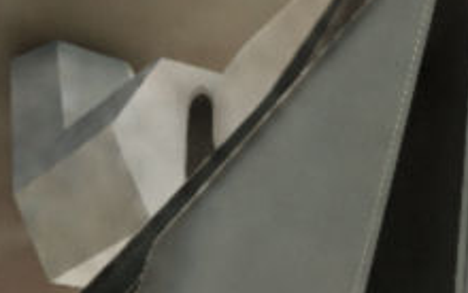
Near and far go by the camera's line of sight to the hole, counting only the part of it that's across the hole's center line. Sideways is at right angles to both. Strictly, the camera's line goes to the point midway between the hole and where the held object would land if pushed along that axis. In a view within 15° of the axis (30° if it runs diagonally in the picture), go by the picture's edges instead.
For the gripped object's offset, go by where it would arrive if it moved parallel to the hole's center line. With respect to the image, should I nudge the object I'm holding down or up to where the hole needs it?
down
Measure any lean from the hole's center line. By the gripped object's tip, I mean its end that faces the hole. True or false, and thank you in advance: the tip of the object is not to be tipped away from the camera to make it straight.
True
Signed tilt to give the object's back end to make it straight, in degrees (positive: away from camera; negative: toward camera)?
+2°
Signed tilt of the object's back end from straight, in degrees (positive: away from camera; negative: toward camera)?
-2°
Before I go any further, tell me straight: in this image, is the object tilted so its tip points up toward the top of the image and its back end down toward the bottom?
No
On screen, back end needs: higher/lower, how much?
Lower, 8°
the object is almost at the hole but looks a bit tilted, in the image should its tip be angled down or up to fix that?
its tip should be angled up.
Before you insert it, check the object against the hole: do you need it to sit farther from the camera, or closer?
Closer
